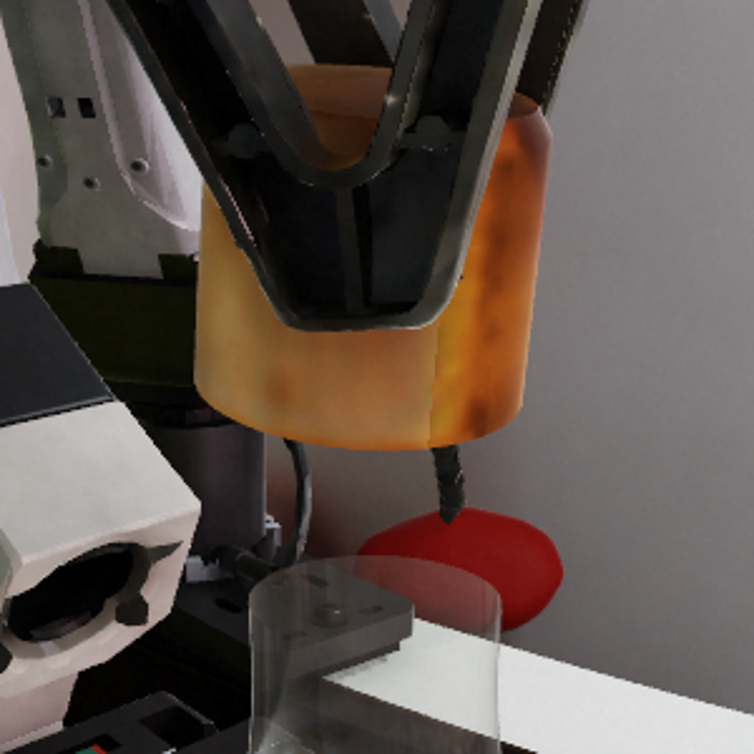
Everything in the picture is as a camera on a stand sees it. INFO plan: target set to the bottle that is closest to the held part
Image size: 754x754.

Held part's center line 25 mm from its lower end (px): [379, 128]
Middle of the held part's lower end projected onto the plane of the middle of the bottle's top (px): [357, 605]
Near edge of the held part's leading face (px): [355, 449]
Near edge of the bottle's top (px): [376, 652]
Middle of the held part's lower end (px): [358, 382]
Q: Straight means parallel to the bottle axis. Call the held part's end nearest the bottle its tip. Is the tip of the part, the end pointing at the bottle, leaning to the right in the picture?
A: No
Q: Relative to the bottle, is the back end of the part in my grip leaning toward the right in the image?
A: Yes
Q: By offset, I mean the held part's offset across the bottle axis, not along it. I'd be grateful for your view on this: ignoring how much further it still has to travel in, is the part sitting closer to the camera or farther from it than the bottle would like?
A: closer
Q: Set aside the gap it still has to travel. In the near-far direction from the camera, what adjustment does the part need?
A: Move it farther from the camera.
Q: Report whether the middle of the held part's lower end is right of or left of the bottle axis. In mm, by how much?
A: Left, 1.8 mm
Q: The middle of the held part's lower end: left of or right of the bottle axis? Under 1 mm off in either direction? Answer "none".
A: Left
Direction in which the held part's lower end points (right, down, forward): [-0.13, 0.95, 0.28]
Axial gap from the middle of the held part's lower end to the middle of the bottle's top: 23.2 mm
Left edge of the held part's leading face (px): [194, 370]
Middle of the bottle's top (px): [375, 599]
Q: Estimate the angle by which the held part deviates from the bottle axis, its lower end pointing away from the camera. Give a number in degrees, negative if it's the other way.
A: 8
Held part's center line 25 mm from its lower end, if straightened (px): [365, 123]
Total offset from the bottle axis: 2.5 mm
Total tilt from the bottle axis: 8°
